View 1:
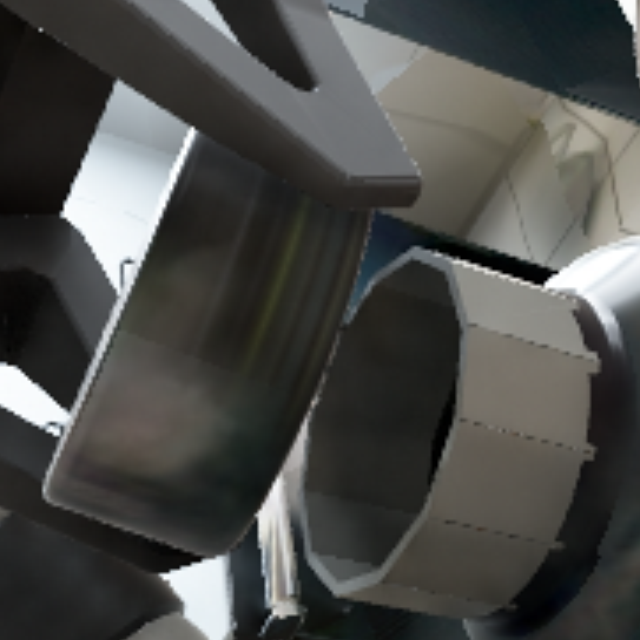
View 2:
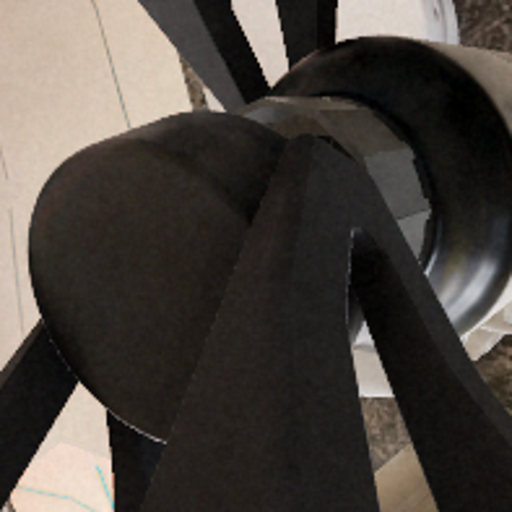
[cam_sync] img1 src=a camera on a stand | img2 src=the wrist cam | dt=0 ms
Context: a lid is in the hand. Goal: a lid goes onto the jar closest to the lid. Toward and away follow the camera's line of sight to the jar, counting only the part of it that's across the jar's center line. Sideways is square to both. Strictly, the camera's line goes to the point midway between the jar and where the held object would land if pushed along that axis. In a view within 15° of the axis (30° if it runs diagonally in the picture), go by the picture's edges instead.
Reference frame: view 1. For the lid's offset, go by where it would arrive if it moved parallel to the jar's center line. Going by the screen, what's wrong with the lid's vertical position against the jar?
It's high
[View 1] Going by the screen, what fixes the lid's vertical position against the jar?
Bring it lower
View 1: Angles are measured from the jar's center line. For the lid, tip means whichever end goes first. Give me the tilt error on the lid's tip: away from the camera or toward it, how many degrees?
Toward the camera, 11.5°
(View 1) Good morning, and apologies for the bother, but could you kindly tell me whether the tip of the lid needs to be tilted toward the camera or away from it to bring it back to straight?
Away
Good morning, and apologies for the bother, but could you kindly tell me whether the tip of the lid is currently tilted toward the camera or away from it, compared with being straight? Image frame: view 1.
Toward
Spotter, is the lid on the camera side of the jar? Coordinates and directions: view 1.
No
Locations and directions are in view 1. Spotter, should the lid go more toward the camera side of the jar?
Yes
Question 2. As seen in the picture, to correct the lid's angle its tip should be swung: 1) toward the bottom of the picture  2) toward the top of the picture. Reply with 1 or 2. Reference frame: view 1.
2
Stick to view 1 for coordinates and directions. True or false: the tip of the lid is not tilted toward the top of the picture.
True
